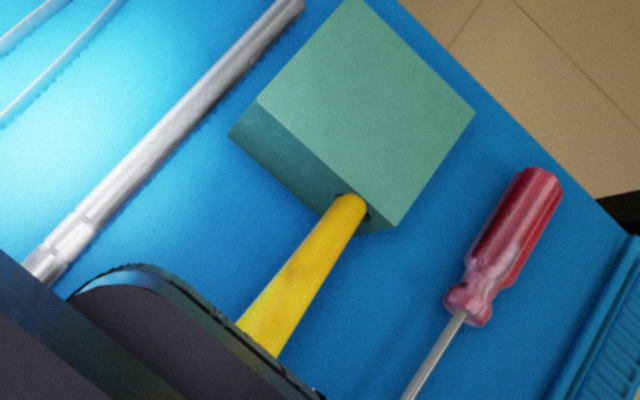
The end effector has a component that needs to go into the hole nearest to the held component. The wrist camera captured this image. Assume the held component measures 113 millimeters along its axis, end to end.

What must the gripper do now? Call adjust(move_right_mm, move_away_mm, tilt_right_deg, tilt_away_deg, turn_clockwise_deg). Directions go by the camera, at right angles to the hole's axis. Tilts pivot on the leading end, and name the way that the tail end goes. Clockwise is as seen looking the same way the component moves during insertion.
adjust(0.4, 8.1, 0, 1, 0)
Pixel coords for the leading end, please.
(356, 200)
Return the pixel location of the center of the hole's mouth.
(352, 208)
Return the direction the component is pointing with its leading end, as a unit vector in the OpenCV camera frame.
[0.57, -0.73, 0.37]
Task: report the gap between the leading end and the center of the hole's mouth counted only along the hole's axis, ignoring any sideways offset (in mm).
1.1
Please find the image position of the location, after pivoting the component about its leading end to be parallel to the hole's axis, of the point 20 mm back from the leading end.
(306, 267)
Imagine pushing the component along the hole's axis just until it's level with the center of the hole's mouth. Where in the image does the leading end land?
(358, 196)
